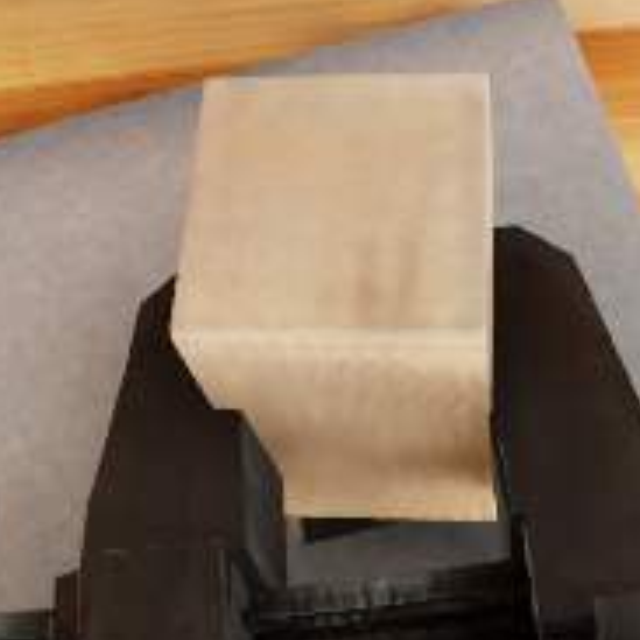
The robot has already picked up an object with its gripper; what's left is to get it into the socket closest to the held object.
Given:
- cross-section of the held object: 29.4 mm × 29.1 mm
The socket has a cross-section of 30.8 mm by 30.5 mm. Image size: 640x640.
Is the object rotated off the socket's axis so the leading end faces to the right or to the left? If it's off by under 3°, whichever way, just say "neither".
neither
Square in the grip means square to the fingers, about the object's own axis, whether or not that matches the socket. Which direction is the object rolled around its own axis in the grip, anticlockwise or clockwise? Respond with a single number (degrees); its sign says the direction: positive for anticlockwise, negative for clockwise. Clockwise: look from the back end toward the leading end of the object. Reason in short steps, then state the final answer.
Across its leading end, its midline runs from (287, 415) to (498, 418)
Square in the fingers, that would run from (287, 430) to (497, 402)
So it's rolled about 9° clockwise
=> -9
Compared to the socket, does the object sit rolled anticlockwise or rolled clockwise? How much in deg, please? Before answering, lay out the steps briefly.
Across its leading end, its midline runs from (287, 415) to (498, 418)
Matched to the socket, that would run from (289, 443) to (495, 390)
So it's rolled about 16° clockwise
=> 16° clockwise
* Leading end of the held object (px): (392, 417)
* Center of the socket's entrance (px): (378, 417)
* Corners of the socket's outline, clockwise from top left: (252, 346), (456, 292), (513, 491), (295, 547)
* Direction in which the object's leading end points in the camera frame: [0.14, 0.48, 0.86]
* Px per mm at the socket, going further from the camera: 6.7
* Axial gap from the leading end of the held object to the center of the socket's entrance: 3.1 mm
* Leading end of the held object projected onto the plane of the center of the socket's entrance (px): (394, 424)
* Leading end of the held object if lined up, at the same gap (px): (376, 409)
